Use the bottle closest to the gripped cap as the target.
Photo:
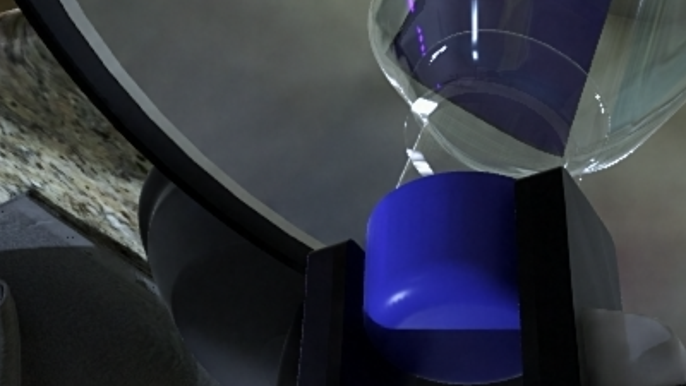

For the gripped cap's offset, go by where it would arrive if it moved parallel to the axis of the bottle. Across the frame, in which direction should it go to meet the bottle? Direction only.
left

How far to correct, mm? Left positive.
0.8 mm

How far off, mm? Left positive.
-0.8 mm

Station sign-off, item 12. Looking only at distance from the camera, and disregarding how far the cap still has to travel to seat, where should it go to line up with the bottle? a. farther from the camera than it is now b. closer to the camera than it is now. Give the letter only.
a

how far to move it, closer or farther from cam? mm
farther, 4.2 mm

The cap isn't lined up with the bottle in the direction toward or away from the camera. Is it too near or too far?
Too near

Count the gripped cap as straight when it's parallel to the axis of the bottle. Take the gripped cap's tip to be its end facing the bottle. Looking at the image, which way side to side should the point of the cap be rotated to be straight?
Right

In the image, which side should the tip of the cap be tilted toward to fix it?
Right

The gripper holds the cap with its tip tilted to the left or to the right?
The tip is tilted to the left.
